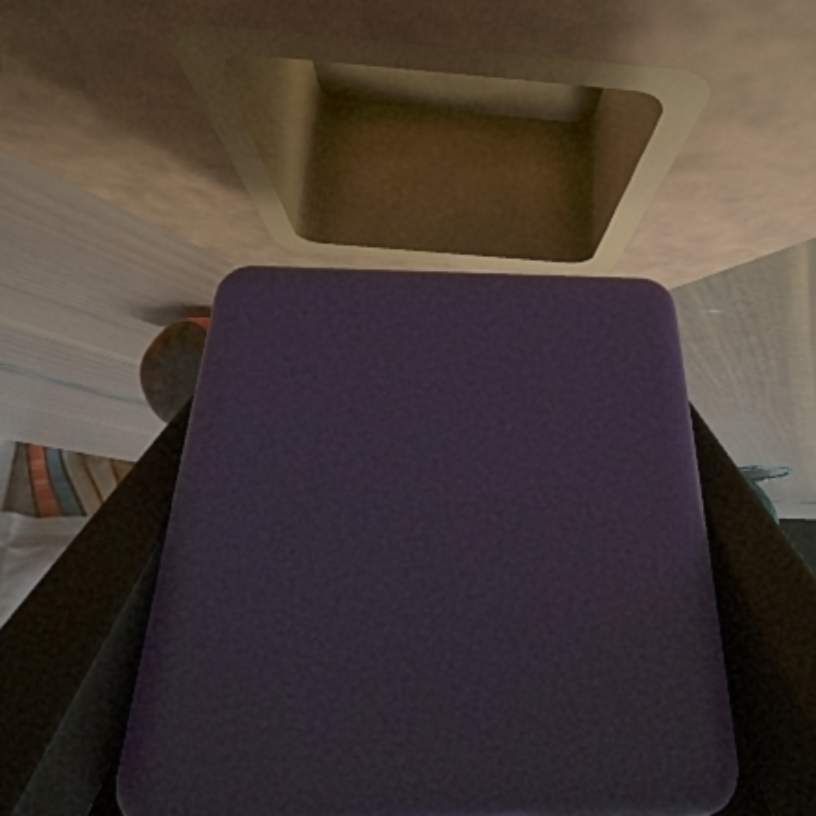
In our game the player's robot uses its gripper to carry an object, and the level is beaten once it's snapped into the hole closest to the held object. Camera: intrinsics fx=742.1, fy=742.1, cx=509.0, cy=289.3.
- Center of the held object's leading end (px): (449, 353)
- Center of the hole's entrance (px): (445, 183)
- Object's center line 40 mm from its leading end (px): (437, 771)
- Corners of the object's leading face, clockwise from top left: (219, 253), (673, 268), (592, 415), (296, 411)
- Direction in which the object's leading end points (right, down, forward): [-0.01, -0.88, 0.48]
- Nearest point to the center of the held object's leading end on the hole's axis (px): (430, 349)
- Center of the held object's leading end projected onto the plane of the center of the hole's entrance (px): (462, 188)
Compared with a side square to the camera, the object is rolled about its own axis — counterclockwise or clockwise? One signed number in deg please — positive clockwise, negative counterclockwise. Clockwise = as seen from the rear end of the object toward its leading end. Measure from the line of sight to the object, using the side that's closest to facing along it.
0.2
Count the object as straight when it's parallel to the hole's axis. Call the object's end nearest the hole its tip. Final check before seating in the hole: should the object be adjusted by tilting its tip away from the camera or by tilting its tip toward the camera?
It should be adjusted by tilting its tip 8.6° toward the camera.
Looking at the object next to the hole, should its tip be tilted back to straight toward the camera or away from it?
Its tip should be tilted back toward the camera.
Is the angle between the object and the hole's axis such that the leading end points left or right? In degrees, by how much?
Left, 2.7°
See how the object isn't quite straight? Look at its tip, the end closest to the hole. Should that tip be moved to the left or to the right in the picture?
Right
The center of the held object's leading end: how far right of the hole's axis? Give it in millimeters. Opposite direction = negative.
2
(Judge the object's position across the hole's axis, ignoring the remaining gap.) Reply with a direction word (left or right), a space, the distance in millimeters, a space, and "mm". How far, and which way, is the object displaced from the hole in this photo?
right 2 mm
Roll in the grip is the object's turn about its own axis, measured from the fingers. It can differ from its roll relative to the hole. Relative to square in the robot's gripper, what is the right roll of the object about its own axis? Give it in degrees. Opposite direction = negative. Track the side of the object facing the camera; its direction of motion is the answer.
0.0
